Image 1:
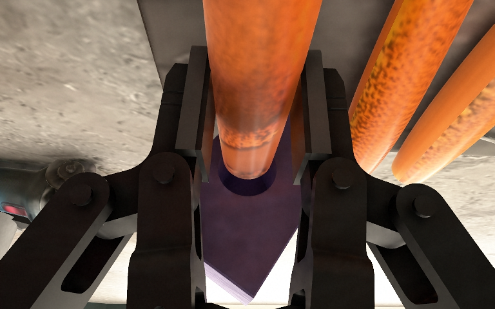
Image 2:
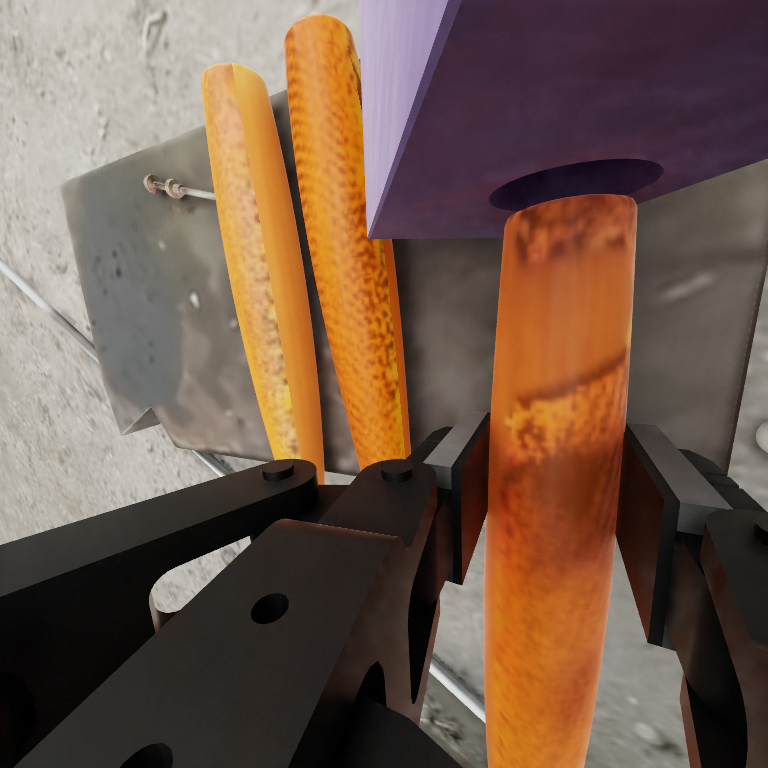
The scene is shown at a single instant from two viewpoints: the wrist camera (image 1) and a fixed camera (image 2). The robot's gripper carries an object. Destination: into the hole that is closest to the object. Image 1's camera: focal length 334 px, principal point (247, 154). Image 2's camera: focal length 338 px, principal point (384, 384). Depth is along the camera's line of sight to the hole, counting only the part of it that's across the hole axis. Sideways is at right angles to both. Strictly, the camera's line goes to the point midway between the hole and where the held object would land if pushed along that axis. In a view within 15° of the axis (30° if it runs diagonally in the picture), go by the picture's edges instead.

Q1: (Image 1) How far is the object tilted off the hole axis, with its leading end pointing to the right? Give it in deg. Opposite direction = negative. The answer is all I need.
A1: +1
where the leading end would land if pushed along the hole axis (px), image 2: (567, 196)
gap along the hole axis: 2 mm

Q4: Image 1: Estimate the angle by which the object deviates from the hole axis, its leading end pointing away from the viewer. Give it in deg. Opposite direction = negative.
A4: 0
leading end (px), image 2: (566, 210)
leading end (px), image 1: (247, 158)
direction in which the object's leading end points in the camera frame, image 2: [-0.04, -0.98, -0.21]

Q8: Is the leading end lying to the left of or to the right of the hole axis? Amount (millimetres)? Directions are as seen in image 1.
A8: left, 1 mm
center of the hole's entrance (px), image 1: (247, 168)
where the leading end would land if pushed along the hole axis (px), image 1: (247, 160)
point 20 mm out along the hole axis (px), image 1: (250, 147)
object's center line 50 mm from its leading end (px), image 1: (253, 91)

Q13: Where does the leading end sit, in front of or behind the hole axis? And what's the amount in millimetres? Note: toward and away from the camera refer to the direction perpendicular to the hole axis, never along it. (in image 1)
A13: behind, 4 mm
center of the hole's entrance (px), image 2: (567, 190)
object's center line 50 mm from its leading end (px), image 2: (550, 449)
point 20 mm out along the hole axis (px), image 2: (557, 302)

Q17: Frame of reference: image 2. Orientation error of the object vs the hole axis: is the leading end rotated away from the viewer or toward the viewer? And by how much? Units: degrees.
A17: 0°
